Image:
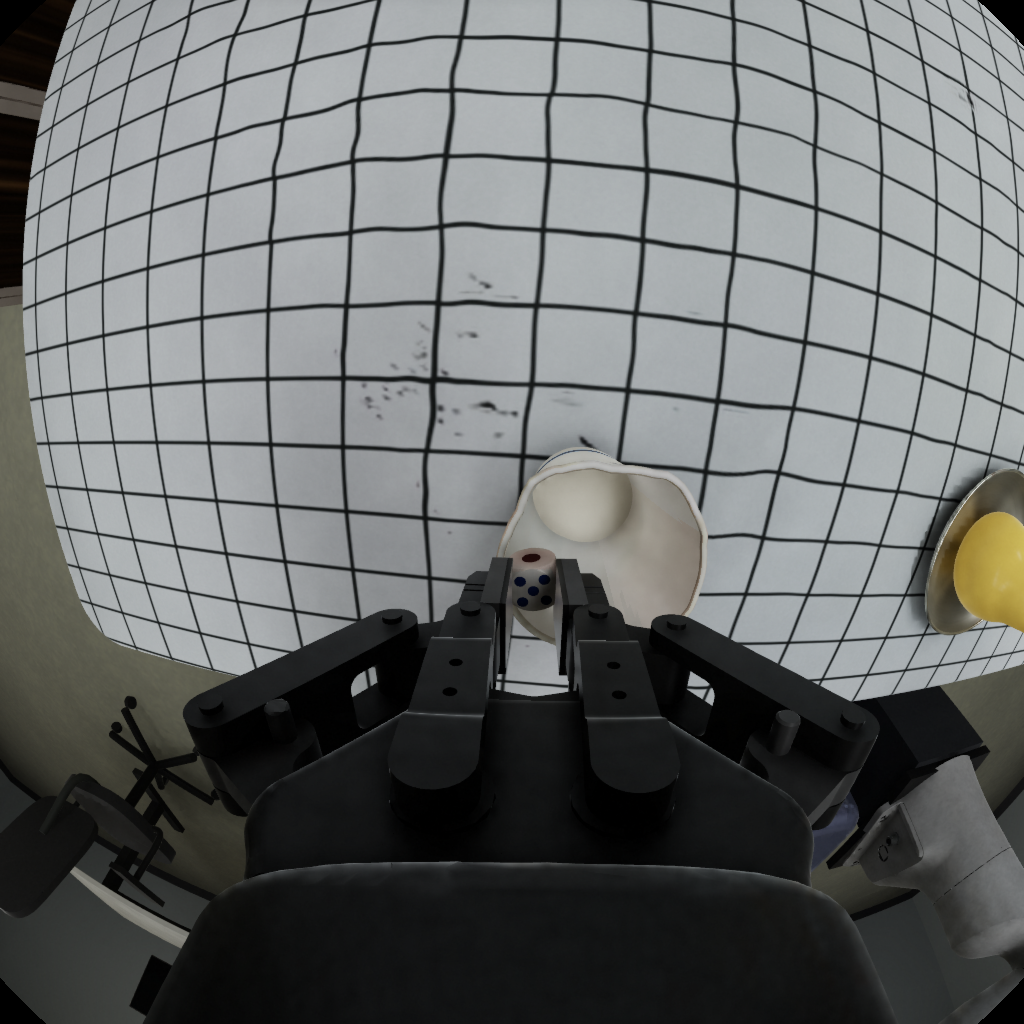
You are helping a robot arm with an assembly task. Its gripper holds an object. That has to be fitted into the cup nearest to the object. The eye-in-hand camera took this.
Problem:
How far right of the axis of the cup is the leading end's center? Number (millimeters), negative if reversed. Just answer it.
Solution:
-26
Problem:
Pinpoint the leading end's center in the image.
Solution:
[533, 567]
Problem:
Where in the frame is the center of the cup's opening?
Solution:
[608, 563]
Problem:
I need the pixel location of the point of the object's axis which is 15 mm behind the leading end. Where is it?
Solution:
[533, 589]
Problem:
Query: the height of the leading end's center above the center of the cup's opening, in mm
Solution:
1 mm
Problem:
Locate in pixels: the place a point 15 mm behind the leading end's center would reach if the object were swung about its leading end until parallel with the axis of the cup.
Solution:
[533, 590]
